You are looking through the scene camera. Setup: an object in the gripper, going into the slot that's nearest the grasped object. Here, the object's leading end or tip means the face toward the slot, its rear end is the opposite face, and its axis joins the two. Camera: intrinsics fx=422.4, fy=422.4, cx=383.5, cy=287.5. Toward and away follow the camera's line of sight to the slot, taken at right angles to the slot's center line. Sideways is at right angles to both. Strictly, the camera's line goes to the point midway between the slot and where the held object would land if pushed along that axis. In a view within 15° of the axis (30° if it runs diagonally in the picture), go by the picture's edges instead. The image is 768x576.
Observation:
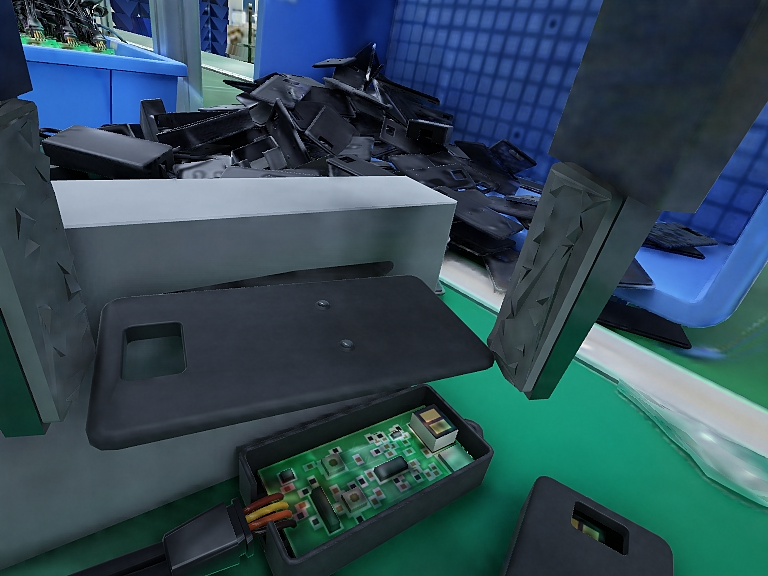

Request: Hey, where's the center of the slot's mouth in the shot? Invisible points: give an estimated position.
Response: [275, 283]
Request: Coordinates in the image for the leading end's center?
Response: [285, 285]
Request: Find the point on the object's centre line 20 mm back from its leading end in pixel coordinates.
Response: [312, 340]
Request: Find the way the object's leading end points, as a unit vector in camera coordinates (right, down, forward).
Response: [-0.43, -0.51, 0.75]
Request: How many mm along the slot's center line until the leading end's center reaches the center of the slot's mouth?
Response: 6.6 mm
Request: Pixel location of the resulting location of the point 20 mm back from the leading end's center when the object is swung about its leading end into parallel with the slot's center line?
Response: [326, 335]
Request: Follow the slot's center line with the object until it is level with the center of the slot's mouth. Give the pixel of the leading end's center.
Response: [274, 272]
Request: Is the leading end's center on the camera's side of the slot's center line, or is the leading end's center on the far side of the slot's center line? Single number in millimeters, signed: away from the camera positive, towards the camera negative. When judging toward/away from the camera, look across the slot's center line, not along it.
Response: -2.8
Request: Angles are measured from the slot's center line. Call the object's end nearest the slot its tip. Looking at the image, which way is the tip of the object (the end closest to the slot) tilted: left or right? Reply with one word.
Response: right
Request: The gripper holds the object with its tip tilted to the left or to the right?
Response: The tip is tilted to the right.
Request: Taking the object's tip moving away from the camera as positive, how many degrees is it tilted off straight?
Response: 3.5°
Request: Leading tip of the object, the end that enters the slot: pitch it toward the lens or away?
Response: Toward the lens
